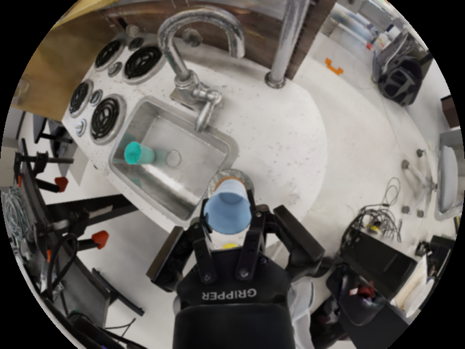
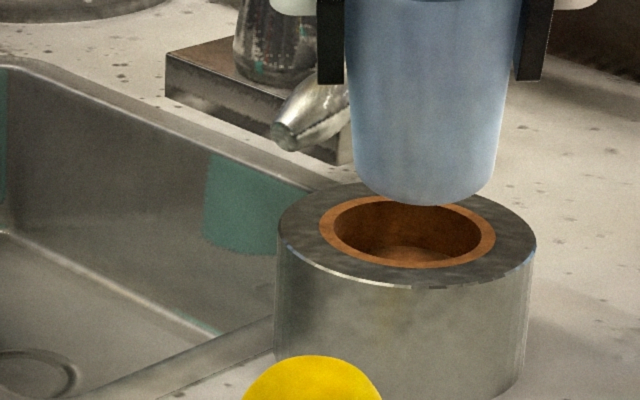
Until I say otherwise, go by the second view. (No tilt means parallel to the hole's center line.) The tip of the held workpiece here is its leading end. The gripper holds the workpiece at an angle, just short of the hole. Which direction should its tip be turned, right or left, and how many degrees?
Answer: Left, 2 degrees

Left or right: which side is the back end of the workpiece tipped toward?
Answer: Left

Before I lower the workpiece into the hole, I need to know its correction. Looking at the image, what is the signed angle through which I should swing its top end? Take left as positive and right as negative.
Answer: -2°

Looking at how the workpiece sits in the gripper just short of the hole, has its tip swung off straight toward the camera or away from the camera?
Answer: Its tip has swung 14° away from the camera.

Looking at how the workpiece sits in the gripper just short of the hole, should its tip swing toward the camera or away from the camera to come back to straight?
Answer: Its tip should swing 14° toward the camera.

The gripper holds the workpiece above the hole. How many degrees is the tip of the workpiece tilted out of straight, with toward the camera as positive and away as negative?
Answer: -14°

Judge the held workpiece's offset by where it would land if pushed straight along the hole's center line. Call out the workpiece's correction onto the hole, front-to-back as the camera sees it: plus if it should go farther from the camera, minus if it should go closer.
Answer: -2 mm

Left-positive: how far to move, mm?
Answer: 3 mm

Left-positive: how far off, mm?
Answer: -3 mm

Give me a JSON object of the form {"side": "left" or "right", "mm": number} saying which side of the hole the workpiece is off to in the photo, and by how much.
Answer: {"side": "right", "mm": 3}
